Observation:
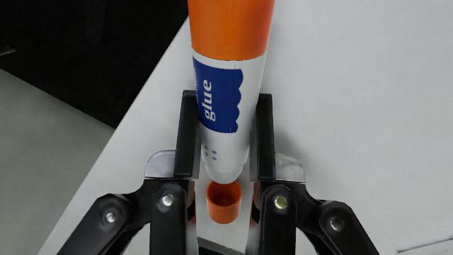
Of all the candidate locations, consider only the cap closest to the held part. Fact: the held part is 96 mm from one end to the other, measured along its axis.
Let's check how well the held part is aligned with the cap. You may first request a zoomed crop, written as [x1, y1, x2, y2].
[110, 25, 340, 255]
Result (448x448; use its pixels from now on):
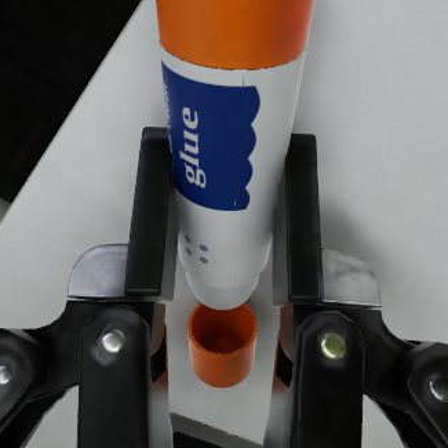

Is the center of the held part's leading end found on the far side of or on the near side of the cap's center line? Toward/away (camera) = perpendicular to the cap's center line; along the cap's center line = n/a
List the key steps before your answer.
Leading end at (222, 281), cap at (222, 324)
Gap along the axis ≈ 28.4 mm
Pushed straight in, it lands at (222, 330)
Its miss has a component of 6.4 px to the near side
Scale that way ≈ 2.29 px/mm
Offset = 6.4 / 2.29 = 2.8 mm
=> Near side

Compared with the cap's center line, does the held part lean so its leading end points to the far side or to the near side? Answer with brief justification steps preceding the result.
Leading end at (222, 281)
50 mm back along its center line: (227, 163)
If it were straight, that would be at (223, 150)
The difference has a component of 12.1 px to the near side
At about 2.06 px/mm, that's 12.1 / 2.06 = 5.9 mm
Its tail end leans asin(5.9 / 50) = 7° that way, so its leading end points to the far side
=> Far side

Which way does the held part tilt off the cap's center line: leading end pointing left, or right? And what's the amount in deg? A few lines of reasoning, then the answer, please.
Leading end at (222, 281)
50 mm back along its center line: (227, 163)
If it were straight, that would be at (223, 150)
The difference has a component of 4.4 px right
At about 4.06 px/mm, that's 4.4 / 4.06 = 1.1 mm
Its tail end leans asin(1.1 / 50) = 1° that way, so its leading end points left
=> 1° left

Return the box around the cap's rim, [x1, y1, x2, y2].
[190, 298, 253, 353]

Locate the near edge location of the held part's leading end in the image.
(222, 309)

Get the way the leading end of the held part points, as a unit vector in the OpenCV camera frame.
[-0.04, 0.72, 0.69]

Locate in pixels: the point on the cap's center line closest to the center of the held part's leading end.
(222, 274)
